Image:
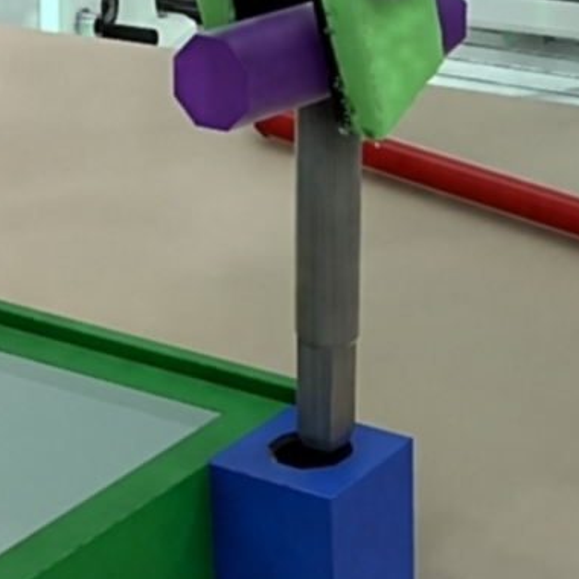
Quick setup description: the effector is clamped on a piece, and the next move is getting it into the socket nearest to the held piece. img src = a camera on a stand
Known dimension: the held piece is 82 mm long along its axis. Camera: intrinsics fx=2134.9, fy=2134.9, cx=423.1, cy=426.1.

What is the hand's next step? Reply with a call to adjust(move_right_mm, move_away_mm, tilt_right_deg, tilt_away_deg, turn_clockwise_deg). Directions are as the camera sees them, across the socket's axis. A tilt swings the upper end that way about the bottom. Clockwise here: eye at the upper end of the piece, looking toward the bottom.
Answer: adjust(-2.9, 1.4, -2, -4, 0)

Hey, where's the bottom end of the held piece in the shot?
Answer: (325,444)

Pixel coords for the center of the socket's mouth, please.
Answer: (310,448)

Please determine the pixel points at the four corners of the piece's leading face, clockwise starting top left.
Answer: (299,446), (320,434), (351,442), (330,455)

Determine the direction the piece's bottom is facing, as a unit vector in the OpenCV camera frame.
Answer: [-0.03, 0.92, 0.38]

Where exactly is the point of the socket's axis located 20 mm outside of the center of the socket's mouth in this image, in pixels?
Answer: (307,350)

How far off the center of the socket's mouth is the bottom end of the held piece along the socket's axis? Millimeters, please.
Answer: 2 mm

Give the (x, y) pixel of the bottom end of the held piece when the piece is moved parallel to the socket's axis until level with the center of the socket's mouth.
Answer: (325,451)
